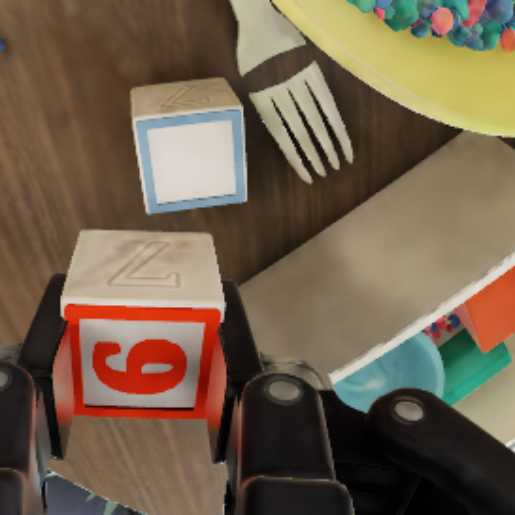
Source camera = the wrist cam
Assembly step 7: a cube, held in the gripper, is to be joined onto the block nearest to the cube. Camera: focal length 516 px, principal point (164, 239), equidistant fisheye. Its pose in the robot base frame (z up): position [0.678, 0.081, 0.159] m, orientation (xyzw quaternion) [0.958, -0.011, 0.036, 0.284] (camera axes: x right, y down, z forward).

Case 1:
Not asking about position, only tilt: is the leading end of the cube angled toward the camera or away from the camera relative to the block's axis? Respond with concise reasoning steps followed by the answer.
If it were straight, the cube would be seen about 38° from end-on
It's seen about 32° from end-on
Its back end leans 38 - 32 = 6° toward the camera, so its leading end points away from the camera
Answer: Away
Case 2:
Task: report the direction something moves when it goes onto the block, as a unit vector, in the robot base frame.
[0.00, 0.00, -1.00]
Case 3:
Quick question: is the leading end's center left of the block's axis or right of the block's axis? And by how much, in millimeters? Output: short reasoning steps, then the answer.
Leading end at (143, 285), block at (193, 163)
Gap along the axis ≈ 29.6 mm
Pushed straight on, it lands at (139, 222)
Its miss has a component of 63.2 px left
Scale that way ≈ 3.56 px/mm
Offset = 63.2 / 3.56 = 17.8 mm
Answer: Left, 17.8 mm
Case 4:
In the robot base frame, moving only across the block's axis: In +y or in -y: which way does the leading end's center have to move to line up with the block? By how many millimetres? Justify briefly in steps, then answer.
Move right ≈ 17.8 mm, along [0.99, 0.15, 0.00]
Move away from the camera ≈ -15.7 mm, along [0.15, -0.99, 0.00]
y: 17.8 × 0.15 + -15.7 × -0.99 = 18.2 mm
Answer: +y, 18.2 mm
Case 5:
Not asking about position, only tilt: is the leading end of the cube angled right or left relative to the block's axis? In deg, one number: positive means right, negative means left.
3
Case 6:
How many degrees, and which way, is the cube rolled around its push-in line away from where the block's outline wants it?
9° clockwise.
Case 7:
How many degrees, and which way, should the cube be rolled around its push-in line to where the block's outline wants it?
9° counterclockwise.
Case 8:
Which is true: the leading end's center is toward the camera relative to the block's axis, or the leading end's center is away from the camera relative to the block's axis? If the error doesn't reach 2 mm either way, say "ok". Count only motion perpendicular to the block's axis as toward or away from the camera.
Away
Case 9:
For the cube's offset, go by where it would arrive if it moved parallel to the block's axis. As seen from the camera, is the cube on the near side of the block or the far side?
far
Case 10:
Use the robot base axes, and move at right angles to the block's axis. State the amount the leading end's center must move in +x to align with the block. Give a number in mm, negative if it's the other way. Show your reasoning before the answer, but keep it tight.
Move right ≈ 17.8 mm, along [0.99, 0.15, 0.00]
Move away from the camera ≈ -15.7 mm, along [0.15, -0.99, 0.00]
x: 17.8 × 0.99 + -15.7 × 0.15 = 15.3 mm
Answer: 15.3
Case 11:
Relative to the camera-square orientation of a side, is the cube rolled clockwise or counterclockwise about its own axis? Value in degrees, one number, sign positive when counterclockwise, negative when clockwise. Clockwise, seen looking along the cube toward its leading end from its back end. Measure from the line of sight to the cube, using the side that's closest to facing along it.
0
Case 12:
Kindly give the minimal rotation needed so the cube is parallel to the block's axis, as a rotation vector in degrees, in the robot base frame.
[6, 3, 0]
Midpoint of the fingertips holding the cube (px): (142, 310)
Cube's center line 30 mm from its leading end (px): (141, 367)
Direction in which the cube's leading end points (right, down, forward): [-0.02, -0.46, 0.89]
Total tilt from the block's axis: 7°
